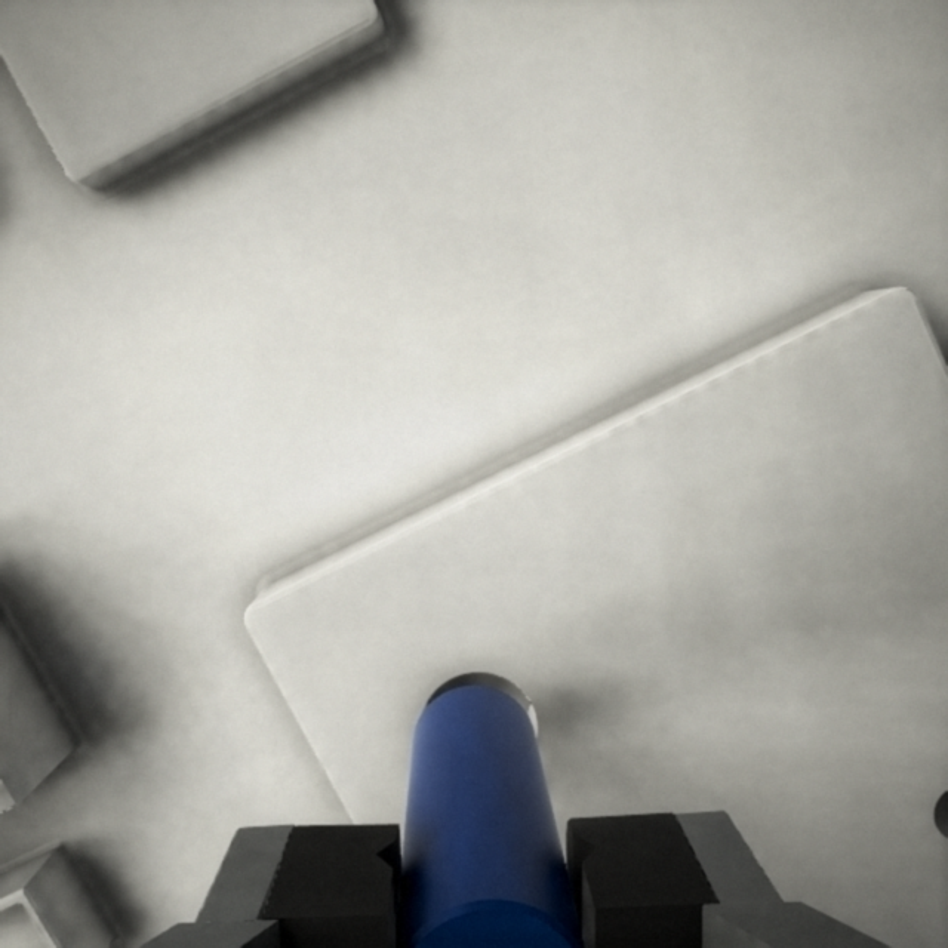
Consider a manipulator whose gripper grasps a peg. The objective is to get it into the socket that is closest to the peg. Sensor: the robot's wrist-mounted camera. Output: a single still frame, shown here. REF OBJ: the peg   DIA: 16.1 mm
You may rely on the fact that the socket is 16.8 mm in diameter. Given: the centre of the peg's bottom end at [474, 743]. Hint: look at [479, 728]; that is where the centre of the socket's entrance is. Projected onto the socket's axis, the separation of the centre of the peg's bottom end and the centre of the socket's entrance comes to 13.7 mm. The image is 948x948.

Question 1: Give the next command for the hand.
Tilt the peg's tail end 2.1° left, pivoting on its leading end. Shift the peg 0.7 mm right and 3.8 mm farther from the camera. Then slide it straight in.
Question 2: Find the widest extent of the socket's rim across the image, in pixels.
115 px
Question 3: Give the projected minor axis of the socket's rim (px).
109 px
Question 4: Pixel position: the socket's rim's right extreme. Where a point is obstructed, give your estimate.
[536, 729]
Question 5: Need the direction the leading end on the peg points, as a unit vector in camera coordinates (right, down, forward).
[-0.03, -0.12, 0.99]
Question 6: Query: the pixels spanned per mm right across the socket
6.8
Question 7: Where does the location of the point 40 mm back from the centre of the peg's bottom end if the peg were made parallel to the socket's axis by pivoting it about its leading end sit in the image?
[470, 935]
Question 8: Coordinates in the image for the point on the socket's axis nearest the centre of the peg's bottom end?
[478, 771]
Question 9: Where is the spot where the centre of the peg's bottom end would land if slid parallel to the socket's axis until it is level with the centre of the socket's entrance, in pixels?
[474, 703]
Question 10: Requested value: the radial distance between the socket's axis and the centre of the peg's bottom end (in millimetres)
3.9 mm
